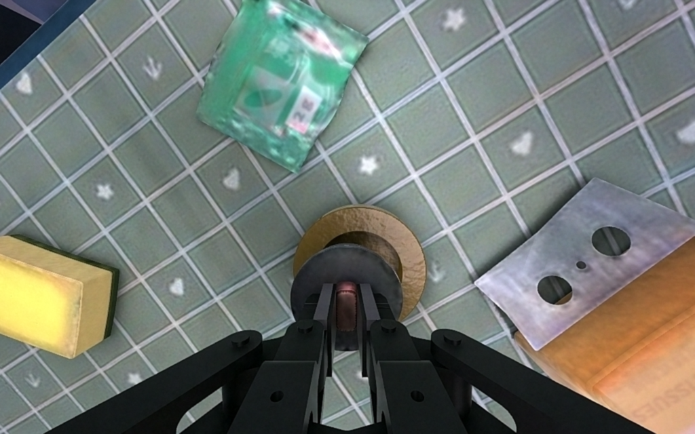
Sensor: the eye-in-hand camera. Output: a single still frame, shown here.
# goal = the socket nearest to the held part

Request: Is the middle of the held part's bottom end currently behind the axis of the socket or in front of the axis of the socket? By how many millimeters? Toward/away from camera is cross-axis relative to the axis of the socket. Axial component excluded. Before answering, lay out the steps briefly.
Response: Leading end at (346, 286), socket at (358, 273)
Gap along the axis ≈ 23.8 mm
Pushed straight in, it lands at (348, 271)
Its miss has a component of 0.7 px toward the viewer
Scale that way ≈ 1.33 px/mm
Offset = 0.7 / 1.33 = 0.5 mm
Answer: 0.5 mm in front
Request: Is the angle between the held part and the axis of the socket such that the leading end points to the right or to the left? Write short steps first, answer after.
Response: Leading end at (346, 286)
20 mm back along its center line: (346, 304)
If it were straight, that would be at (344, 303)
The difference has a component of 2.4 px to the right
At about 1.91 px/mm, that's 2.4 / 1.91 = 1.3 mm
Its back end leans asin(1.3 / 20) = 4° that way, so its leading end points to the left
Answer: left
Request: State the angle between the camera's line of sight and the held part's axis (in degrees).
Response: 26
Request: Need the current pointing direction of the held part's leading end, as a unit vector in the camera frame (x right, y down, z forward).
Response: [0.00, -0.16, 0.99]
